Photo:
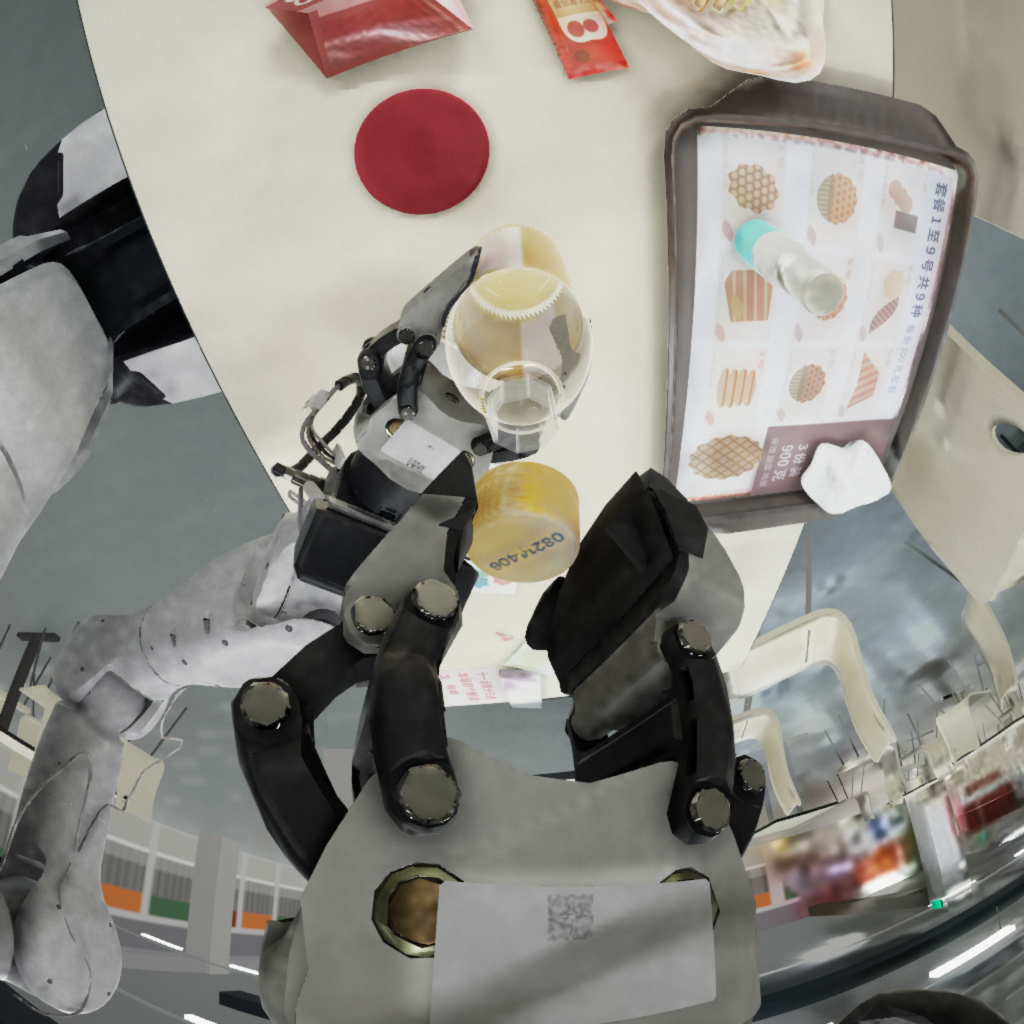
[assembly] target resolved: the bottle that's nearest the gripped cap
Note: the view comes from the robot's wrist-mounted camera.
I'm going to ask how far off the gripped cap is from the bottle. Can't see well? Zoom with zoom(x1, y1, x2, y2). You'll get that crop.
zoom(370, 310, 640, 580)
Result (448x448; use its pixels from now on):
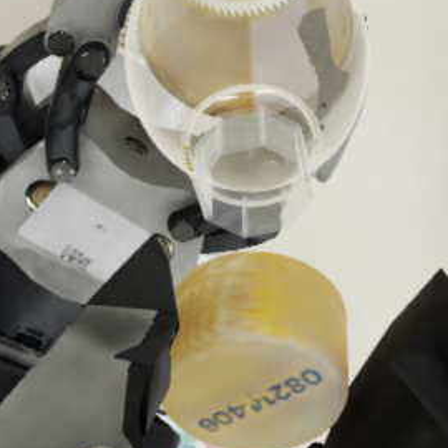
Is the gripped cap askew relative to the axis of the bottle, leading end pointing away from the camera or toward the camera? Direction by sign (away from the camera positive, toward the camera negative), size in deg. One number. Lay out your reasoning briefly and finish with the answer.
Leading end at [256, 318]
10 mm back along its center line: [253, 364]
If it were straight, that would be at [258, 364]
The difference has a component of 0.4 px away from the camera
At about 4.41 px/mm, that's 0.4 / 4.41 = 0.1 mm
Its back end leans asin(0.1 / 10) = 1° that way, so its leading end points toward the camera
So: -1
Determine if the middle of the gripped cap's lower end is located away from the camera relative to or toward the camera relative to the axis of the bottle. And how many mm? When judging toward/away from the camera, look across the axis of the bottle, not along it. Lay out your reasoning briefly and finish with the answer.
Leading end at [256, 318], bottle at [253, 191]
Gap along the axis ≈ 38.0 mm
Pushed straight on, it lands at [248, 180]
Its miss has a component of 11.4 px toward the camera
Scale that way ≈ 4.14 px/mm
Offset = 11.4 / 4.14 = 2.8 mm
So: Toward, 2.8 mm
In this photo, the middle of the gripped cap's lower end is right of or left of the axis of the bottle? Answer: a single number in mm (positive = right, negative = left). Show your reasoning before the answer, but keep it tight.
Leading end at [256, 318], bottle at [253, 191]
Gap along the axis ≈ 38.0 mm
Pushed straight on, it lands at [248, 180]
Its miss has a component of 4.1 px left
Scale that way ≈ 5.13 px/mm
Offset = 4.1 / 5.13 = 0.8 mm
So: -0.8
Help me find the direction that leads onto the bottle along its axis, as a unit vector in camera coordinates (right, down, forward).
[-0.02, -0.72, 0.70]
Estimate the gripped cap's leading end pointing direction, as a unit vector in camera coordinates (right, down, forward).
[0.05, -0.72, 0.69]
